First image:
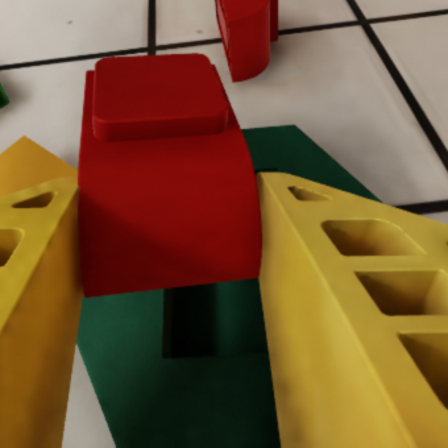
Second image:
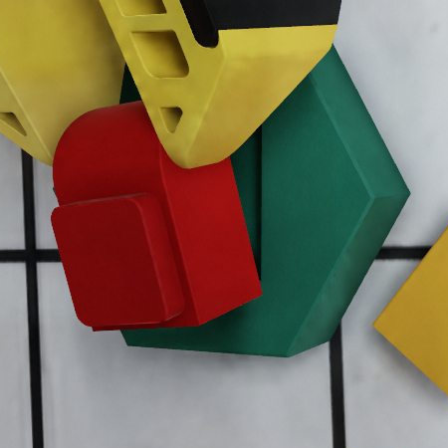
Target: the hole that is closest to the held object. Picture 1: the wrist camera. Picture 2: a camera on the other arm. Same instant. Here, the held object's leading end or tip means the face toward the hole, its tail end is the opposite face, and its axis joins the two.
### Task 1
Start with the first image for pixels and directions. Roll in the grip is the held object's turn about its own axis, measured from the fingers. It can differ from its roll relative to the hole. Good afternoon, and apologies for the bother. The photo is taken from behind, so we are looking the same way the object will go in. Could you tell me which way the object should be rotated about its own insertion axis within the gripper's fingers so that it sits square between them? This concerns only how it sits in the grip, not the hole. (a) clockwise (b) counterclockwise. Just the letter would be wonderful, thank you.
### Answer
a

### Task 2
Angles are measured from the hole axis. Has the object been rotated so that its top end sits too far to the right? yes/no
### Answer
yes

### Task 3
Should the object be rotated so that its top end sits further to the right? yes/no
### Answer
no

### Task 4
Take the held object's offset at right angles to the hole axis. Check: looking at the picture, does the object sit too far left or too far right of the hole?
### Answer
Too far left

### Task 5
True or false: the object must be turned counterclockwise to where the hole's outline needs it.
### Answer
False

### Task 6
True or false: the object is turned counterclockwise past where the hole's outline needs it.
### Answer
True

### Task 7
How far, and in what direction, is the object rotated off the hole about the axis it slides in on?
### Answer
8.2 degrees counterclockwise

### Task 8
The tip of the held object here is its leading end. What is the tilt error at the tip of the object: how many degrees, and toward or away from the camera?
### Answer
9.7° toward the camera
